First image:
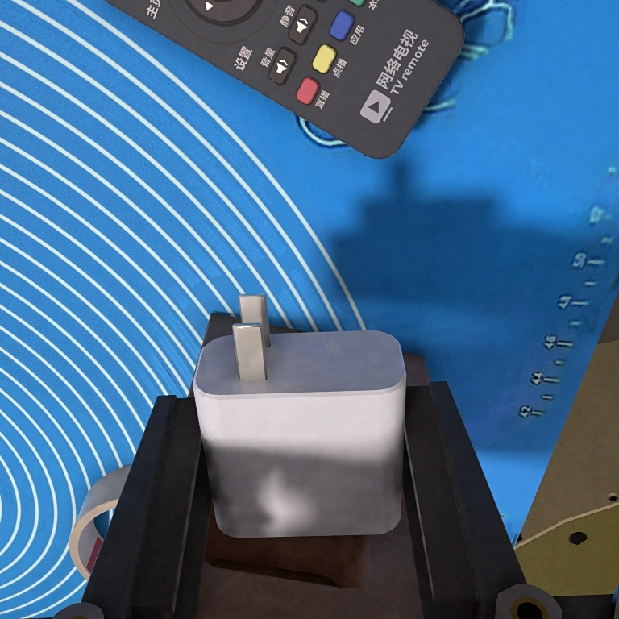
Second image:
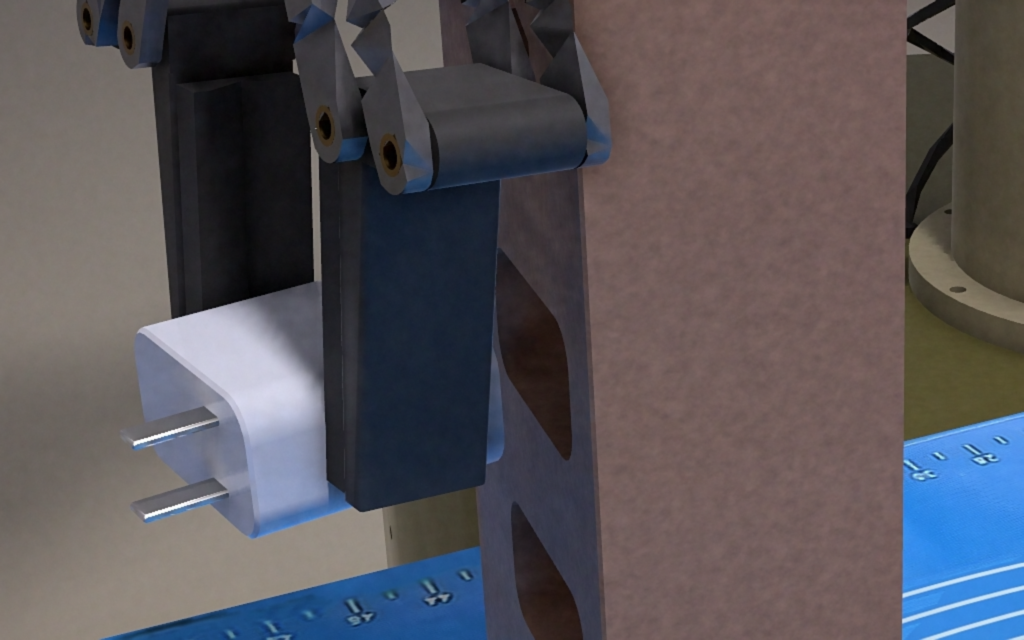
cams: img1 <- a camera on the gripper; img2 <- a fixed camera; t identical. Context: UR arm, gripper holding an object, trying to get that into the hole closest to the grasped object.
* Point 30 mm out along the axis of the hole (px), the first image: (310, 462)
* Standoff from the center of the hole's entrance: 16.8 mm
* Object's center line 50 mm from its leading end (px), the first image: (298, 343)
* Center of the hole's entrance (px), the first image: (286, 538)
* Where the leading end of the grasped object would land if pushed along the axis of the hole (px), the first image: (294, 539)

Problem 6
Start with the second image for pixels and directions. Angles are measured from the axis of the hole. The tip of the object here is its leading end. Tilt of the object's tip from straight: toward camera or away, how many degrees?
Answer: Away, 14°

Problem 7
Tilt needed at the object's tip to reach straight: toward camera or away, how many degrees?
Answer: Toward, 14°
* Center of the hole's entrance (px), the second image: (530, 349)
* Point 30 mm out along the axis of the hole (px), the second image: (361, 377)

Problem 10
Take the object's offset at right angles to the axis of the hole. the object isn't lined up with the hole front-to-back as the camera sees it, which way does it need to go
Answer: forward, toward the camera

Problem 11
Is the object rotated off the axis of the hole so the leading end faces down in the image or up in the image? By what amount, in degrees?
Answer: Up, 7 degrees

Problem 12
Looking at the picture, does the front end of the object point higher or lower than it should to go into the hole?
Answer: higher
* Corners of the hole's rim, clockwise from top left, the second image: (491, 235), (566, 331), (574, 474), (500, 365)
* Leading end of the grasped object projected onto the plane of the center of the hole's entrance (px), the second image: (527, 345)
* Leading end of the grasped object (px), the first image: (308, 498)
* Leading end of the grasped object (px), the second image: (433, 360)

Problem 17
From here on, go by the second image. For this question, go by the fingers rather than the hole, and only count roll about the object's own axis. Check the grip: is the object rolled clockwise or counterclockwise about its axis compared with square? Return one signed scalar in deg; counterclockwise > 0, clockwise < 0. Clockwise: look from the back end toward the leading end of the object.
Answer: -1
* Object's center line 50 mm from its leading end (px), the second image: (164, 438)

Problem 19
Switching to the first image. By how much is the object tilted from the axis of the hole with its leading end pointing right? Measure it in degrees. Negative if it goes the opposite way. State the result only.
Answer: 15

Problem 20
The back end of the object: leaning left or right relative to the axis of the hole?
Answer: Left
